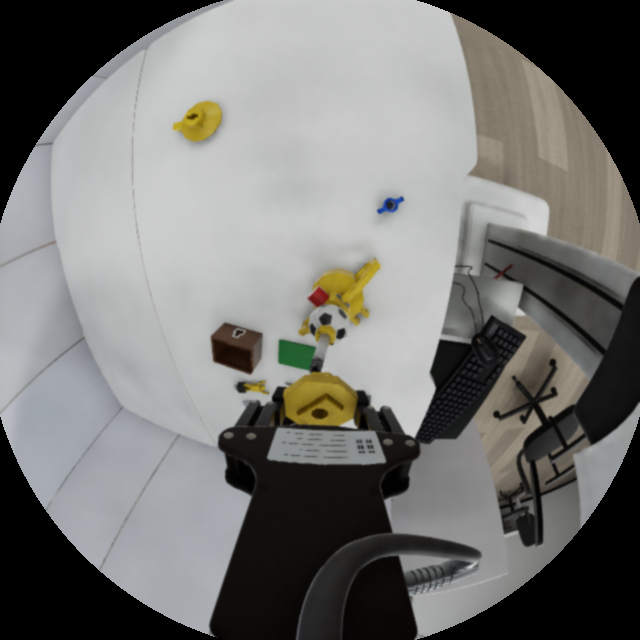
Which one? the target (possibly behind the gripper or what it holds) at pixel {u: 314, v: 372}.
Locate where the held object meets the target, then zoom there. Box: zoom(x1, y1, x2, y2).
zoom(260, 330, 360, 430)
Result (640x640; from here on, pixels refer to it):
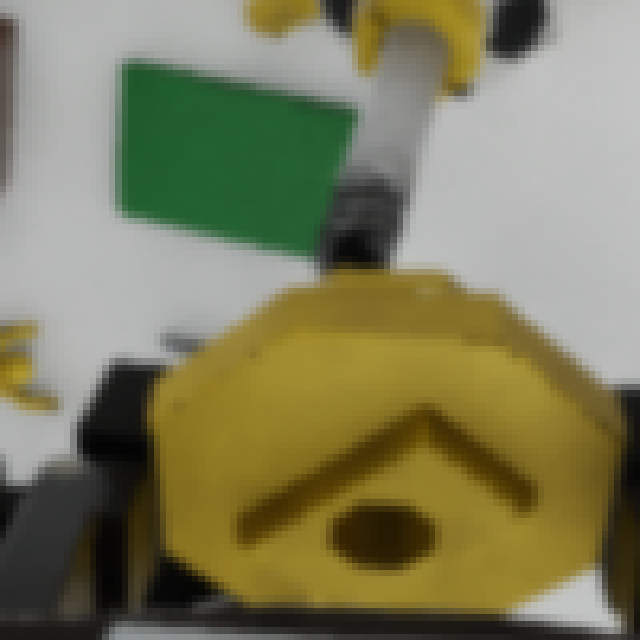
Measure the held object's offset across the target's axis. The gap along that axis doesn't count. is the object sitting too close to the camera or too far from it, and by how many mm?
too close to the camera, 3.5 mm
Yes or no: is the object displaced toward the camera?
Yes
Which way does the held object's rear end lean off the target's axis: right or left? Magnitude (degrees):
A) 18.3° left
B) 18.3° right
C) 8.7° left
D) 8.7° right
D
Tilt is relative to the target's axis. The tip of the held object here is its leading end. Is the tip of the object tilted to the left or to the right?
The tip is tilted to the left.
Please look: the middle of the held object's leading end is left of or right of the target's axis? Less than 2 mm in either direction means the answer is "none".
right
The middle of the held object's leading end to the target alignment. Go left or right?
left
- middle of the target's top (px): (348, 271)
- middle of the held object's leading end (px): (387, 359)
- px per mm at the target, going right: 8.0
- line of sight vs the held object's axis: 43.8°
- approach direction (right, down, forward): [0.18, -0.46, 0.87]
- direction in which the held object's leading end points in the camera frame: [0.02, -0.46, 0.89]
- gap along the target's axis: 16.7 mm
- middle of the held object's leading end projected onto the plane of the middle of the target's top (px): (410, 267)
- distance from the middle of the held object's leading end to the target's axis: 8.1 mm
